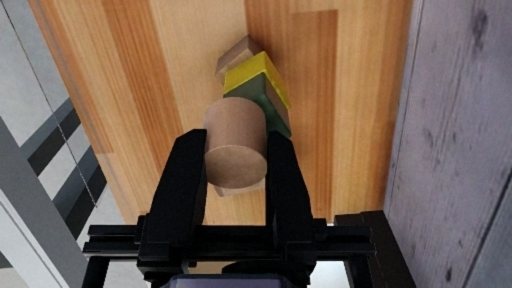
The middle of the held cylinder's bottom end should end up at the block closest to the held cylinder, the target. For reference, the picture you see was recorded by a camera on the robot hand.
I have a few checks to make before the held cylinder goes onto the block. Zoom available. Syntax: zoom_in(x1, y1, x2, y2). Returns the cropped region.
zoom_in(140, 10, 330, 200)
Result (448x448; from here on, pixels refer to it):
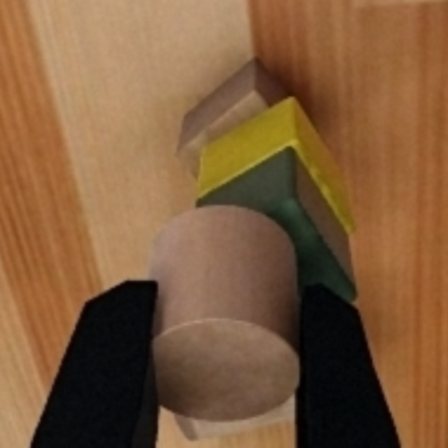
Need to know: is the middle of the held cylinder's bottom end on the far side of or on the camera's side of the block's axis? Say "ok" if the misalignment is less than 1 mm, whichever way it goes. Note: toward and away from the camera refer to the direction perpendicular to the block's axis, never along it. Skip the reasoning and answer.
camera's side
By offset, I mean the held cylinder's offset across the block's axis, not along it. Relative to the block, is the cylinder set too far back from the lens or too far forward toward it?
Too far forward toward the lens, 7.4 mm.
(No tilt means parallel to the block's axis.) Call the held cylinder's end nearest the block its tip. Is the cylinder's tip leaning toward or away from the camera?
It's leaning toward the camera.
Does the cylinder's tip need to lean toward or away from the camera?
It needs to lean away from the camera.
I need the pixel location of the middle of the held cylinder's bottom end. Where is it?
(223, 260)
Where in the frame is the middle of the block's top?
(273, 281)
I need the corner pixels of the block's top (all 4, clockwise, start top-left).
(181, 259), (294, 198), (362, 301), (254, 354)
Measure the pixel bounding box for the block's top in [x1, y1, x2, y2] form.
[181, 198, 362, 354]
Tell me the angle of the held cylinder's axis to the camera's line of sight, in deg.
44°
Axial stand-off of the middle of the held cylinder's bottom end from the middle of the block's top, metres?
0.0047 m
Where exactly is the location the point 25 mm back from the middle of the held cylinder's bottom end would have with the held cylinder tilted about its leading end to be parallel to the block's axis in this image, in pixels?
(217, 335)
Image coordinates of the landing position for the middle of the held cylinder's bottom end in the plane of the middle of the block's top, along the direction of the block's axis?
(224, 248)
